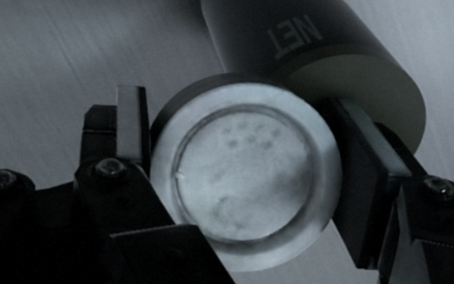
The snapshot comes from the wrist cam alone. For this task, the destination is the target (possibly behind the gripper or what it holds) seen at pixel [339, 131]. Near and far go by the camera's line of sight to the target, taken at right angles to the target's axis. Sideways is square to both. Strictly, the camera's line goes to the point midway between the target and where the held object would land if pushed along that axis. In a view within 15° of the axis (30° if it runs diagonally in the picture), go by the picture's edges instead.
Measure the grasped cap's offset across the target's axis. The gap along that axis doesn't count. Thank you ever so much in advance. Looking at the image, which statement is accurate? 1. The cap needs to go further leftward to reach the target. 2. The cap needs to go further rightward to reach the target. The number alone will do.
2
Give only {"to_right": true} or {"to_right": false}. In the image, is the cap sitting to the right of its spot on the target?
{"to_right": false}
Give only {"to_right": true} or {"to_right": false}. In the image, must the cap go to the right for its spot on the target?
{"to_right": true}
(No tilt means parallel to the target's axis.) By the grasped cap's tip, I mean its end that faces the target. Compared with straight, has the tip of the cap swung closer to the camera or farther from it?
farther
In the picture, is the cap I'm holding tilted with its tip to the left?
Yes
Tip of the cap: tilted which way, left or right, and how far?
8° to the left
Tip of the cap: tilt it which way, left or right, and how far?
8° to the right
